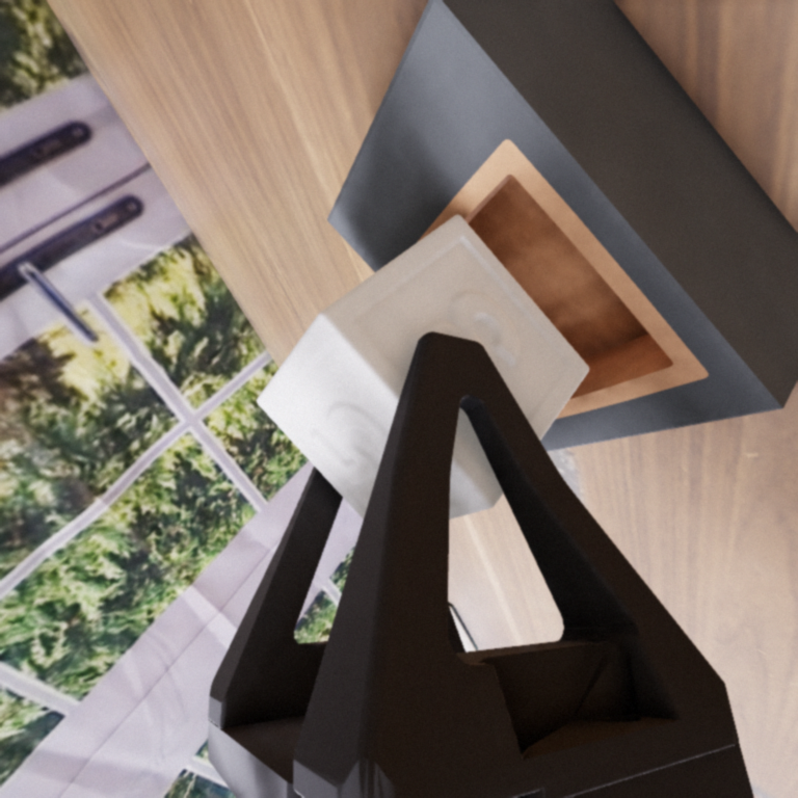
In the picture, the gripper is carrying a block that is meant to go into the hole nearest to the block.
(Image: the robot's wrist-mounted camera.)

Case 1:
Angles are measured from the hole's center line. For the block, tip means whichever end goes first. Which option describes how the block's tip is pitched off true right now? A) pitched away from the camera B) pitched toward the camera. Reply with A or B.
A

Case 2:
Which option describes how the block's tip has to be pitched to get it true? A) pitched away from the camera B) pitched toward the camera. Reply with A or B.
B

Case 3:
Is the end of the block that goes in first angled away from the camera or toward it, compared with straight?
away

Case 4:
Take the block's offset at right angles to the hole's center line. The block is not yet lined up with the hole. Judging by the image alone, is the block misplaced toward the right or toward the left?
Toward the left

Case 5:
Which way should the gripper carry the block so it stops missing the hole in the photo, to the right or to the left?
It should carry it to the right.

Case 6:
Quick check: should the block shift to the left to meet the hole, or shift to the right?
It should shift to the right.

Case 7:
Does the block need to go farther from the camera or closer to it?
Closer to the camera, by 13 mm.

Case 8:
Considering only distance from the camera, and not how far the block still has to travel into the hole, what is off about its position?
It is too far from the camera
